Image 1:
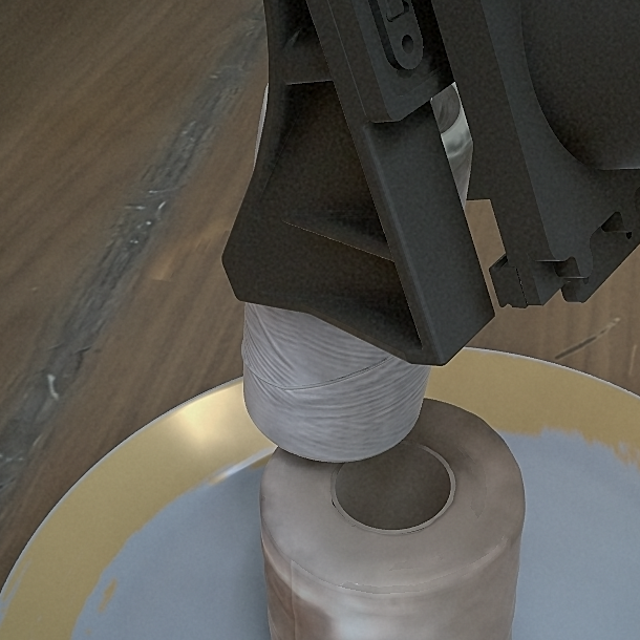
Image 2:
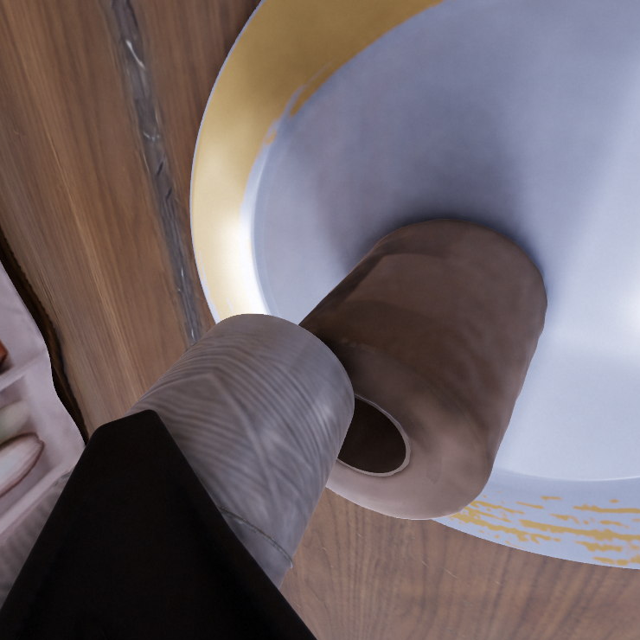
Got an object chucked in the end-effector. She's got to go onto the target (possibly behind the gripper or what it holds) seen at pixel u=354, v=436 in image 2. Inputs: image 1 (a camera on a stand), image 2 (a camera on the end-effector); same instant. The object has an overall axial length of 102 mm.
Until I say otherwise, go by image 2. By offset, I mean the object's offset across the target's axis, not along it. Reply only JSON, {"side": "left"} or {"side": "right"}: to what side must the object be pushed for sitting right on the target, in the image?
{"side": "right"}

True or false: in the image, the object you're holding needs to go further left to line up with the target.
False

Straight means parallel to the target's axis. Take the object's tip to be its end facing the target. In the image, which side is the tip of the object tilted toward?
Left

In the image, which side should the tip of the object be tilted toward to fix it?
Right

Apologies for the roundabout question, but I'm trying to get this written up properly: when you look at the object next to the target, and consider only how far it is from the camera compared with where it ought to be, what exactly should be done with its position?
Move it farther from the camera

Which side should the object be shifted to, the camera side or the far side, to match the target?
The far side, 8.5 mm.

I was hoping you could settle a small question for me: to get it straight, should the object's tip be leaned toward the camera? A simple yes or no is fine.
Yes

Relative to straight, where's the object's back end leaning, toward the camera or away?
It's leaning toward the camera.
